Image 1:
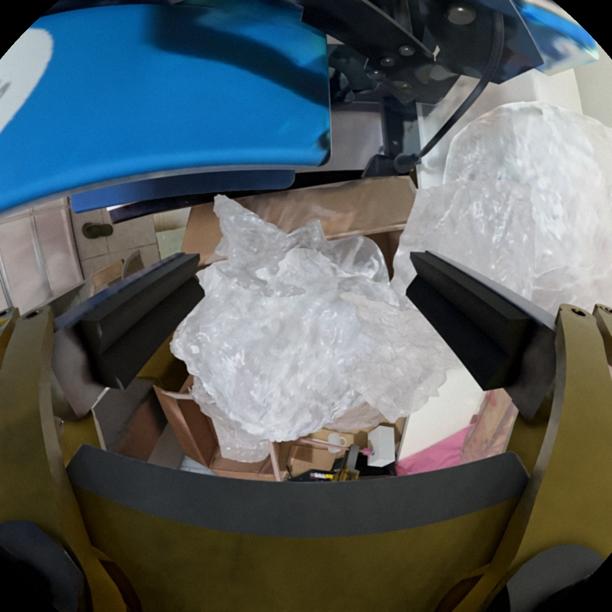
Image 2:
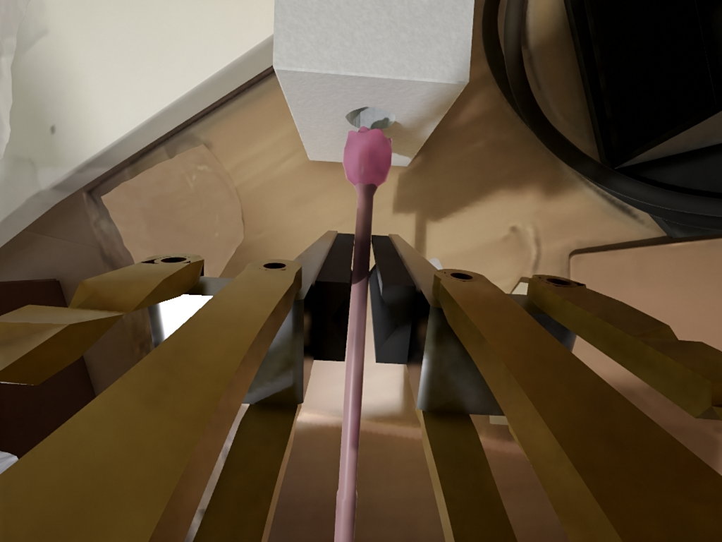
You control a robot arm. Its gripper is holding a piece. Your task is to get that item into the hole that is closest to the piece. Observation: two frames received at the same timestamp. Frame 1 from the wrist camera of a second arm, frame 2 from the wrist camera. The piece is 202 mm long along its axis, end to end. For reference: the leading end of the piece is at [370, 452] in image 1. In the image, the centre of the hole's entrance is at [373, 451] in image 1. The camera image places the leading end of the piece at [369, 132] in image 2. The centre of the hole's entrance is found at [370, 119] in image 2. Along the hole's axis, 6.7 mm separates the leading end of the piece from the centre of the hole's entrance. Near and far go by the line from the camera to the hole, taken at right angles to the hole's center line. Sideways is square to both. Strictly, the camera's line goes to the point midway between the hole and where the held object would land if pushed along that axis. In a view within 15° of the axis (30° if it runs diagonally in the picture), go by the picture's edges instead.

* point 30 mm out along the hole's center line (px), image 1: [362, 450]
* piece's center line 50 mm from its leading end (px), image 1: [353, 449]
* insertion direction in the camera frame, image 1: [0.95, 0.30, 0.11]
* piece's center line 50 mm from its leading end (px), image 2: [361, 252]
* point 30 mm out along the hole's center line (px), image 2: [367, 190]
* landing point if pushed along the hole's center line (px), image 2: [370, 115]
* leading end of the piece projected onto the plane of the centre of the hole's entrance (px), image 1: [373, 452]
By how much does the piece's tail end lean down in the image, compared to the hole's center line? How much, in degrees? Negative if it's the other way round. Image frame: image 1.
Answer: 0
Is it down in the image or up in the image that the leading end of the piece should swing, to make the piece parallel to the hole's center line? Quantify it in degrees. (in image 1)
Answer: 0°
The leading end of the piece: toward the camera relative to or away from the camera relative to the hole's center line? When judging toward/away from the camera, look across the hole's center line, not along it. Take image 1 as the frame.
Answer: toward
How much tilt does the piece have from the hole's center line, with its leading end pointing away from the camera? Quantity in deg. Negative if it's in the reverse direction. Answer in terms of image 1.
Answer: +1
